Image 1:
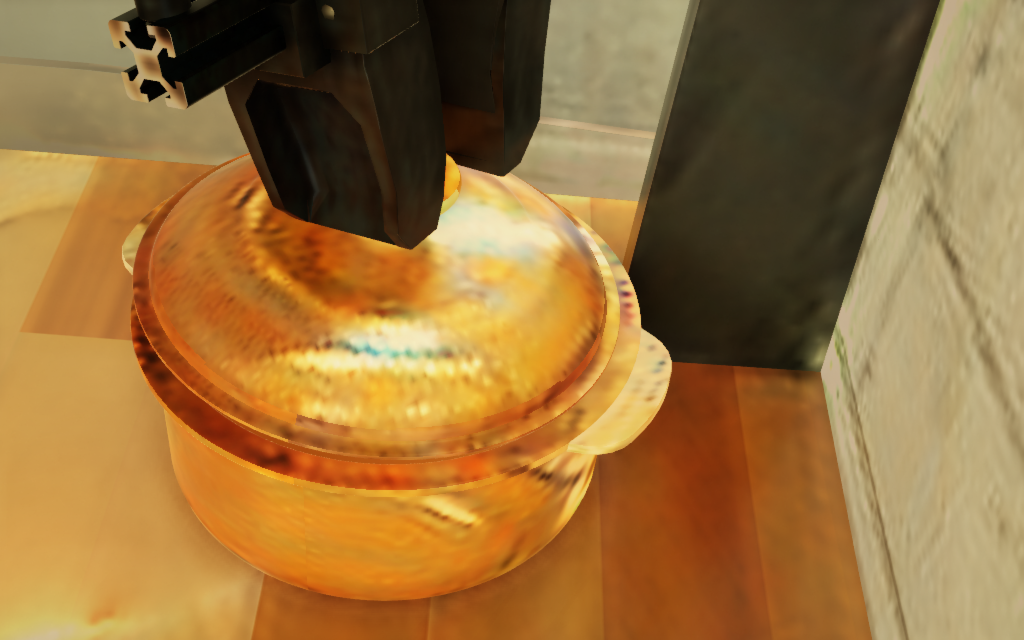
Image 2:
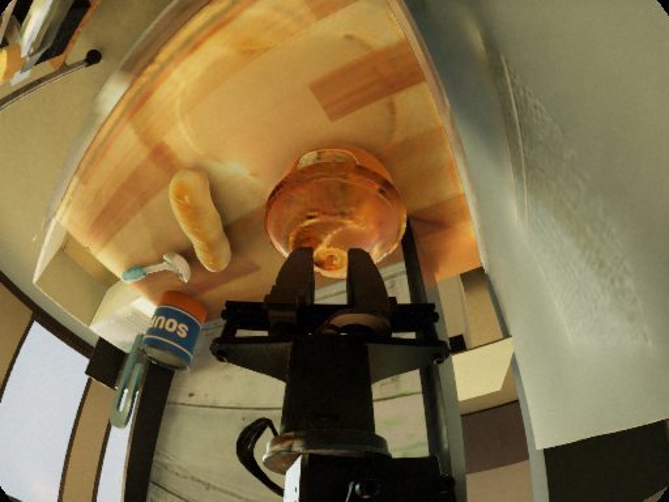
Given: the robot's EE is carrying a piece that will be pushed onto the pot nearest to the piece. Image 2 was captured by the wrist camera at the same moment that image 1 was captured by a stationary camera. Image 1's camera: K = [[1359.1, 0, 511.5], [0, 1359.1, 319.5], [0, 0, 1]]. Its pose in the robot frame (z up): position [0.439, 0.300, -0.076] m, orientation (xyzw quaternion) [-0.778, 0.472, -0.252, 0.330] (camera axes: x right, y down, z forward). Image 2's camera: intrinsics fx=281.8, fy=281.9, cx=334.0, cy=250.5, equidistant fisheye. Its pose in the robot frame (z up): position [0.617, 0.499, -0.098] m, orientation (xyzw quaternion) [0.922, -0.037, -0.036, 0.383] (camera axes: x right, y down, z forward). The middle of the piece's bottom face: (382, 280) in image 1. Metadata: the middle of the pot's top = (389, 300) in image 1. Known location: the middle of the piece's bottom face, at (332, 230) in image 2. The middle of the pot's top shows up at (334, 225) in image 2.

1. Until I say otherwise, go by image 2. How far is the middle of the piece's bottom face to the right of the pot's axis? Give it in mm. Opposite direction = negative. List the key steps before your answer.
Leading end at (332, 230), pot at (334, 225)
Gap along the axis ≈ 4.9 mm
Pushed straight on, it lands at (332, 224)
Its miss has a component of 2.1 px to the left
Scale that way ≈ 1.6 px/mm
Offset = 2.1 / 1.6 = 1.3 mm
=> -1.3
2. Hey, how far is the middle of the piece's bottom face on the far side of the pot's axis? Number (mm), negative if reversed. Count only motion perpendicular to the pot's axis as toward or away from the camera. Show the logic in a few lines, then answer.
Image 2: leading end at (332, 230), pot at (334, 225)
Image 1: leading end at (382, 280), pot at (389, 300)
Let g be the gap along the axis, d the offset away from image 2's camera, and s the offset to the right in image 2
s ≈ -1.3 mm
In image 2 it looks 2.6 mm out along the axis: 0.64 g + 0.76 d = 2.6
In image 1 it looks 3.3 mm out along the axis: 0.76 g - 0.39 d + 0.52 s = 3.3
Solving: g = 4.9 mm, d = -0.7 mm
=> -0.7
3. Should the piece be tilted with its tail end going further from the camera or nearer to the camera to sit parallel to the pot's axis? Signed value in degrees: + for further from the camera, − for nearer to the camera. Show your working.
If it were straight, the piece would be seen about 41° from end-on
It's seen about 45° from end-on
Its tail end leans 45 - 41 = 4° further from the camera, so its leading end points nearer to the camera
=> -4
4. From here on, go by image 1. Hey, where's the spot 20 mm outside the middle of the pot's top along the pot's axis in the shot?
(392, 209)
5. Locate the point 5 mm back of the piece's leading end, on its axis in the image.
(385, 258)
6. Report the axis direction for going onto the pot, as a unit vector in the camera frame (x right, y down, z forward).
[-0.08, 0.75, 0.65]
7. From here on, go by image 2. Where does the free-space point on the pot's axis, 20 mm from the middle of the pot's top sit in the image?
(333, 248)
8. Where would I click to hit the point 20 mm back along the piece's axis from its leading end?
(331, 255)
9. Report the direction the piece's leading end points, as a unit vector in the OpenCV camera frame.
[0.01, -0.75, 0.66]
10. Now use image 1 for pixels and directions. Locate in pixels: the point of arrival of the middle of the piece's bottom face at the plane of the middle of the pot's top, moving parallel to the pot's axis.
(382, 302)
